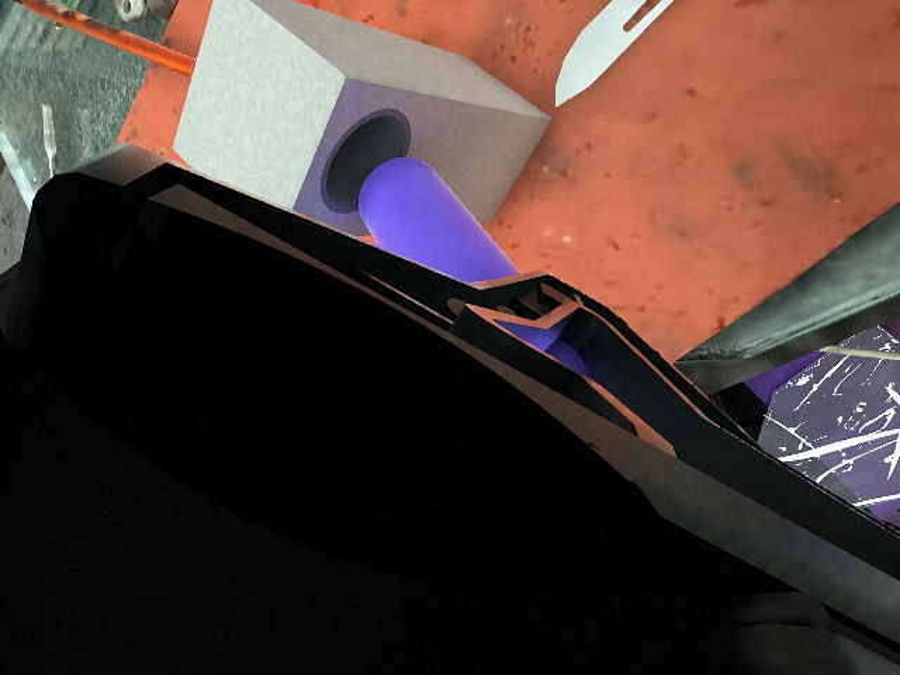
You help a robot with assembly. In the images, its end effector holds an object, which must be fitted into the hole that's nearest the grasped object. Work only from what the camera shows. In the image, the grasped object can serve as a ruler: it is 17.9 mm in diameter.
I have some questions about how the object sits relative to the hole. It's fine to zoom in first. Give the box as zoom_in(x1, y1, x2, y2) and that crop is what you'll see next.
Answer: zoom_in(250, 0, 580, 330)
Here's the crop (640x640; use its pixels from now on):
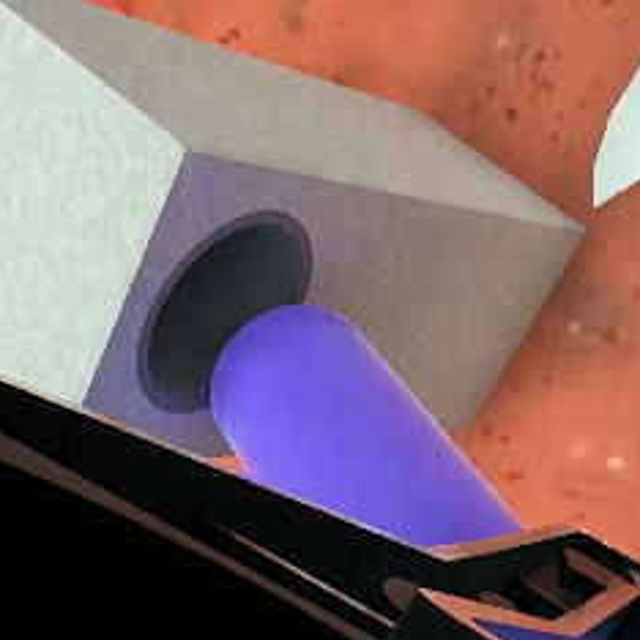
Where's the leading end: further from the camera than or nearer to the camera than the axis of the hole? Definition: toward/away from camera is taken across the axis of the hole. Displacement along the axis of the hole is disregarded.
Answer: Further
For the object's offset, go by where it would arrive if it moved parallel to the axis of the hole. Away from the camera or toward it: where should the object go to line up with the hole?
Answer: Toward it
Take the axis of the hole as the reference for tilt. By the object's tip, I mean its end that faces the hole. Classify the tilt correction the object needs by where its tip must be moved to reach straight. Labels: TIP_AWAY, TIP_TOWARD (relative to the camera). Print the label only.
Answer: TIP_TOWARD
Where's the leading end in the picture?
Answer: (286, 377)
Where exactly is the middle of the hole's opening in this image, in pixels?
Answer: (228, 316)
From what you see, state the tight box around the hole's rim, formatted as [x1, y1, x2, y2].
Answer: [148, 222, 302, 401]
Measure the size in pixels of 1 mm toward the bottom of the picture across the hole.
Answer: 10.2
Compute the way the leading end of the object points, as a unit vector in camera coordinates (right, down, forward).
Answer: [-0.42, -0.65, 0.64]
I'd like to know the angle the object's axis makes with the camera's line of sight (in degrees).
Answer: 37°
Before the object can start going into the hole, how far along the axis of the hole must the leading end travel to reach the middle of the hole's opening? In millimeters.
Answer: 3.3 mm
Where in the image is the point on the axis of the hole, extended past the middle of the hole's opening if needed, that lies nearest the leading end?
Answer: (251, 335)
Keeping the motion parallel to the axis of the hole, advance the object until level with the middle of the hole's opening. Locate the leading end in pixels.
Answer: (265, 359)
